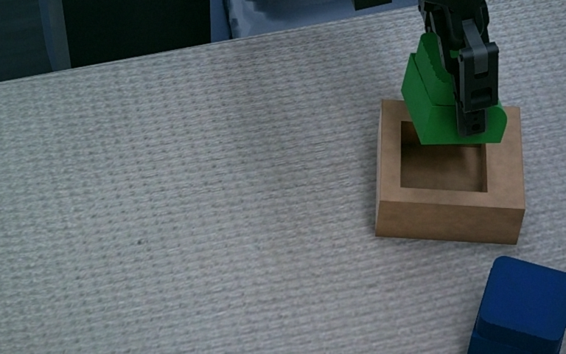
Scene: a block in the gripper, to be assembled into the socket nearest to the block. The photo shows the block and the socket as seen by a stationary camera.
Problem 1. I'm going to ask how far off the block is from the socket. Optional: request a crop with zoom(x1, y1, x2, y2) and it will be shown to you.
zoom(340, 60, 530, 250)
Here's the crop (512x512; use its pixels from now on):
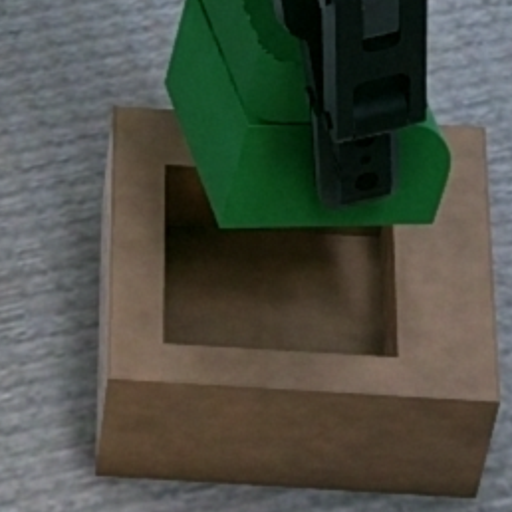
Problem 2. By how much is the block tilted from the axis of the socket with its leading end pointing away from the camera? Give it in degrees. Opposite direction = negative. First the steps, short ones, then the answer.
Leading end at (296, 152)
10 mm back along its center line: (304, 125)
If it were straight, that would be at (300, 129)
The difference has a component of 5.1 px away from the camera
At about 2.68 px/mm, that's 5.1 / 2.68 = 1.9 mm
Its rear end leans asin(1.9 / 10) = 11° that way, so its leading end points towards the camera
So: -11
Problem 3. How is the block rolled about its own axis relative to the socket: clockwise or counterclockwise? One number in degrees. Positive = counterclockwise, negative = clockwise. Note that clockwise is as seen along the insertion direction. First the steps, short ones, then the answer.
Across its leading end, its midline runs from (191, 153) to (400, 151)
Matched to the socket, that would run from (187, 136) to (405, 167)
So it's rolled about 13° counterclockwise
So: 13
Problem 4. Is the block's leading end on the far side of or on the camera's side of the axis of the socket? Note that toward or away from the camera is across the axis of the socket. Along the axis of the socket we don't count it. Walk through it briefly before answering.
Leading end at (296, 152), socket at (279, 259)
Gap along the axis ≈ 36.0 mm
Pushed straight in, it lands at (282, 233)
Its miss has a component of 26.2 px away from the camera
Scale that way ≈ 2.67 px/mm
Offset = 26.2 / 2.67 = 9.8 mm
So: far side
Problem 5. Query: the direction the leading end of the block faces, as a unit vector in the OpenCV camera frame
[-0.14, 0.73, 0.66]
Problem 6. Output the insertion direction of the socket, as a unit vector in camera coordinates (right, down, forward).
[-0.02, 0.62, 0.79]
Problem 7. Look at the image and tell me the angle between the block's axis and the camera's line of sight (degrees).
52°
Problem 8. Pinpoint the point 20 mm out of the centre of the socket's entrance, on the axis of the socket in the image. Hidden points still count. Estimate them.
(287, 215)
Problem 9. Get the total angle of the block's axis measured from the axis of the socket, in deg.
12°
